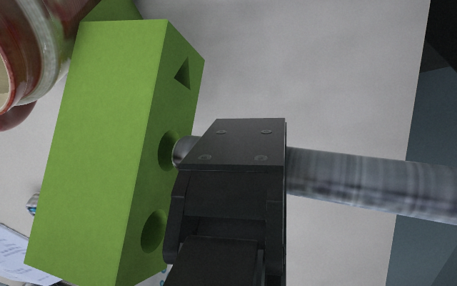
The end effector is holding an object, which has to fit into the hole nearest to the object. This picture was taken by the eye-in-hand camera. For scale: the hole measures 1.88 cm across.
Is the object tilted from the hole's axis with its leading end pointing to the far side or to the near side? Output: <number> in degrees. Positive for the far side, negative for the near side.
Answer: 0
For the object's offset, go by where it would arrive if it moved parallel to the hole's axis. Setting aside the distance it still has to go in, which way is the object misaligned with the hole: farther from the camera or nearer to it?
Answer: Nearer
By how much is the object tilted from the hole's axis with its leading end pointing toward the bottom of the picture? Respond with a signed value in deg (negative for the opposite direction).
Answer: 0
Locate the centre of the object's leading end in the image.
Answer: [180, 153]
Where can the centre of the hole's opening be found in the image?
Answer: [169, 150]
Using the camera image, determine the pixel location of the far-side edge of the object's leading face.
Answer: [188, 154]
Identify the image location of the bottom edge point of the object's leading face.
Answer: [177, 171]
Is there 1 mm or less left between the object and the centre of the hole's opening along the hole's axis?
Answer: no
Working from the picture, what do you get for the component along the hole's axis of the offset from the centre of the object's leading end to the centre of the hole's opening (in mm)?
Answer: 7
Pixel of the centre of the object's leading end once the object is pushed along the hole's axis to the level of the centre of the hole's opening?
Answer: [166, 151]
